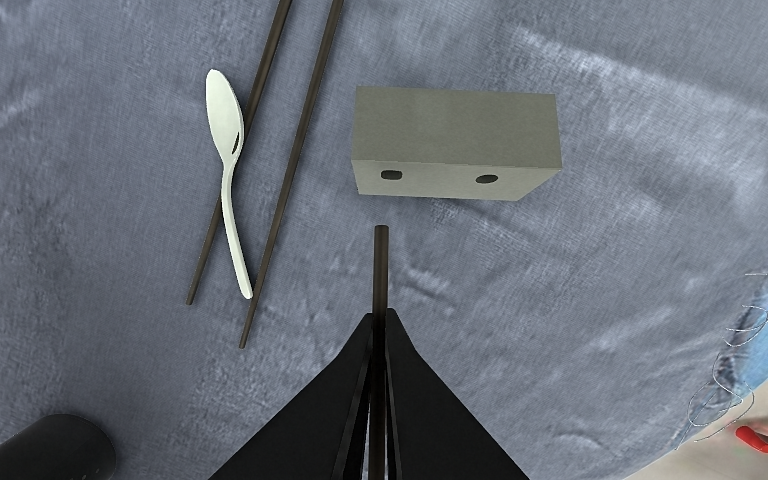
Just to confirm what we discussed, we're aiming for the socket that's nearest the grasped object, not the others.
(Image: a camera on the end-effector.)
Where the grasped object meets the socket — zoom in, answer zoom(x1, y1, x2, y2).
zoom(330, 140, 480, 290)
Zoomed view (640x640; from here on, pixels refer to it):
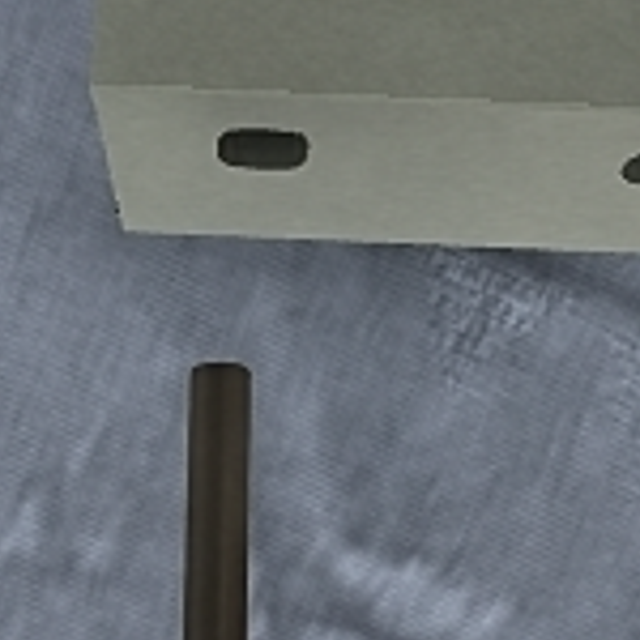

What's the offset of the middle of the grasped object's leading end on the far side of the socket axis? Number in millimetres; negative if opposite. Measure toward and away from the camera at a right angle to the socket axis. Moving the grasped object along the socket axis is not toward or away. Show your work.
Leading end at (220, 368), socket at (263, 150)
Gap along the axis ≈ 25.4 mm
Pushed straight in, it lands at (230, 137)
Its miss has a component of 11.8 px towards the camera
Scale that way ≈ 4.13 px/mm
Offset = 11.8 / 4.13 = 2.9 mm
Answer: -2.9

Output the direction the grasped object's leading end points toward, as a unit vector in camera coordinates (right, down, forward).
[0.02, -0.98, 0.22]

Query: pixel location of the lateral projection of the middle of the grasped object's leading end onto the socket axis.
(254, 377)

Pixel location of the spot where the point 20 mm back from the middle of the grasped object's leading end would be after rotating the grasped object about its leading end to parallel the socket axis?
(211, 566)
